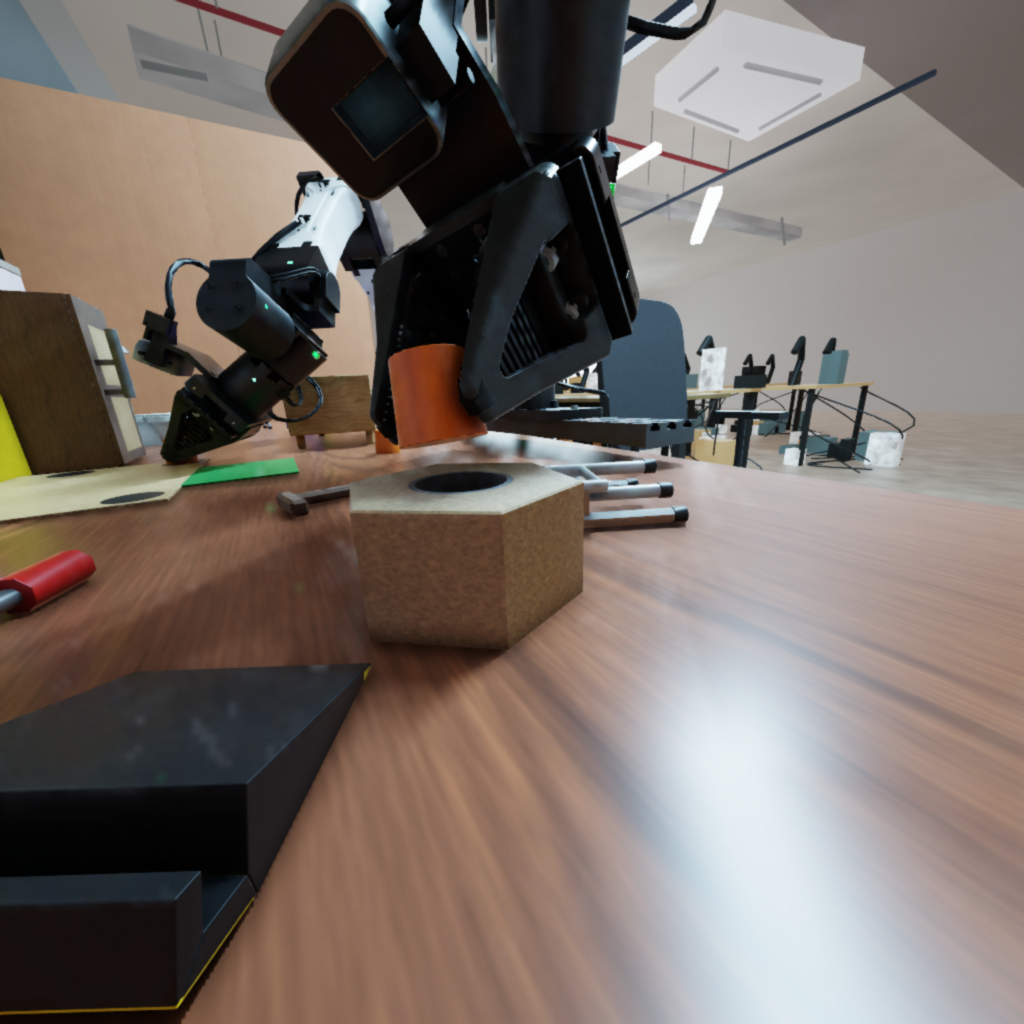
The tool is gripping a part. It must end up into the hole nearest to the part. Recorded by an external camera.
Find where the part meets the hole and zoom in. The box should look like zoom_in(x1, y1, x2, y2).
zoom_in(320, 280, 550, 510)
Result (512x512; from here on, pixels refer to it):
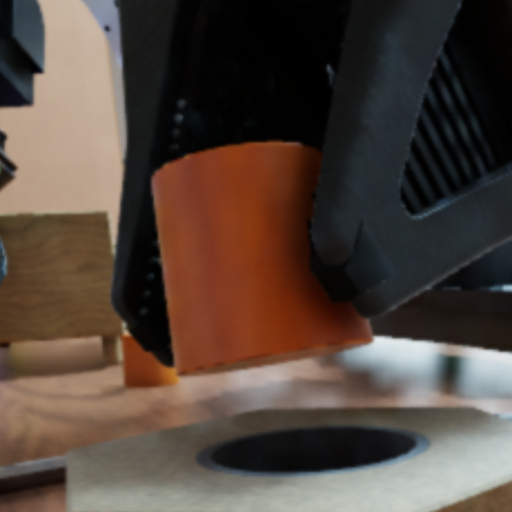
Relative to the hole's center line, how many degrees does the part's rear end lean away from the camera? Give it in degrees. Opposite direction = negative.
9
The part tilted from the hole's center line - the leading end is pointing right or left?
right
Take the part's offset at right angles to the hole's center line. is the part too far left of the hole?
yes
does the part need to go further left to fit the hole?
no
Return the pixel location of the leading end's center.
[277, 359]
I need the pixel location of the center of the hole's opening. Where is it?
[314, 448]
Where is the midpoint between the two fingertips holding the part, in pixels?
[237, 311]
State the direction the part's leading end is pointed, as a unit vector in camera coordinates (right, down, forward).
[0.18, 0.97, 0.15]
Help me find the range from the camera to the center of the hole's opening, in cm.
13.9 cm
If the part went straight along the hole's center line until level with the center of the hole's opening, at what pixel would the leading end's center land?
[284, 445]
